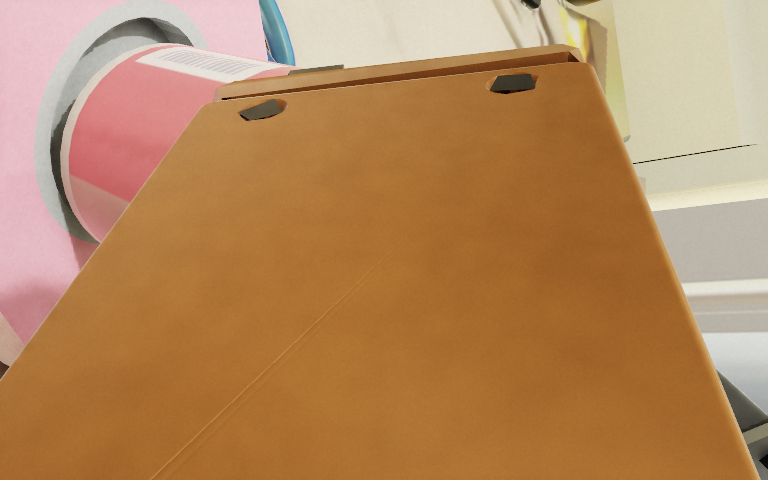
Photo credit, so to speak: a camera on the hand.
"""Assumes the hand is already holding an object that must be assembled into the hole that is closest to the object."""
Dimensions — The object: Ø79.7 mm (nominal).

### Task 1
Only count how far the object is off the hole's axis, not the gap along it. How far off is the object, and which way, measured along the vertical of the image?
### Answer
5.8 mm toward the bottom

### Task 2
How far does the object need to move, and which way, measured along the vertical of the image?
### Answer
5.8 mm toward the top

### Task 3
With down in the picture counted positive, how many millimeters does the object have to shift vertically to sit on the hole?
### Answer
-5.8 mm

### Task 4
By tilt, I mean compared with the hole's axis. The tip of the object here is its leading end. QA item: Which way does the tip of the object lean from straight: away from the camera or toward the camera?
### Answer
The tip leans 20° away from the camera.

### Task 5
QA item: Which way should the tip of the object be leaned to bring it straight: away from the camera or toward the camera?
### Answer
The tip should be leaned 20° toward the camera.
